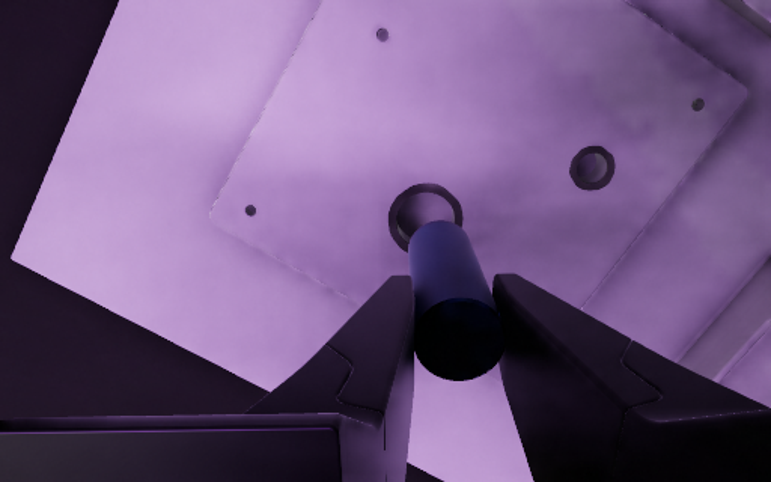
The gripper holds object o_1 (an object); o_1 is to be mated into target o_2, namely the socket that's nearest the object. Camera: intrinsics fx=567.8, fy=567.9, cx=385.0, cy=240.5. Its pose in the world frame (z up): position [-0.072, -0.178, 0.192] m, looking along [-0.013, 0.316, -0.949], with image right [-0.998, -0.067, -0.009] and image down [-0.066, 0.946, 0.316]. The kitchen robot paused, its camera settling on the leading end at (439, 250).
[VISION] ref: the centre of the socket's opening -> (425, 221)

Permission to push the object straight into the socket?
Not yet. Shift the object 2.0 mm to the left and 1.6 mm toward the viewer. Then guide it straight in.

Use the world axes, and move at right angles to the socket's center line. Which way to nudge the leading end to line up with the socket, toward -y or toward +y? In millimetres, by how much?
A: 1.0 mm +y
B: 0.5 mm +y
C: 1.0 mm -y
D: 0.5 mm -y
C

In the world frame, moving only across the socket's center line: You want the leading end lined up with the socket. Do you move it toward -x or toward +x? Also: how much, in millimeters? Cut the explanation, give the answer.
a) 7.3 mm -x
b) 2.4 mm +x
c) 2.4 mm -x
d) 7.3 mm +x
b

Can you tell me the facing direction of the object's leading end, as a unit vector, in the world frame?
[-0.01, 0.01, -1.00]

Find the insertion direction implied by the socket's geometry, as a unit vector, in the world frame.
[0.00, 0.00, -1.00]
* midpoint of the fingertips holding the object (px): (445, 299)
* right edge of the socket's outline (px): (454, 214)
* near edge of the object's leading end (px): (432, 220)
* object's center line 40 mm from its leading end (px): (455, 318)
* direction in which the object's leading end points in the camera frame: [0.02, -0.30, 0.95]
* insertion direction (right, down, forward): [0.01, -0.32, 0.95]
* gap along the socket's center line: 22.2 mm
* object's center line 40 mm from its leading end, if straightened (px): (456, 320)
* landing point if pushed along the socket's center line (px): (433, 224)
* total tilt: 1 degree
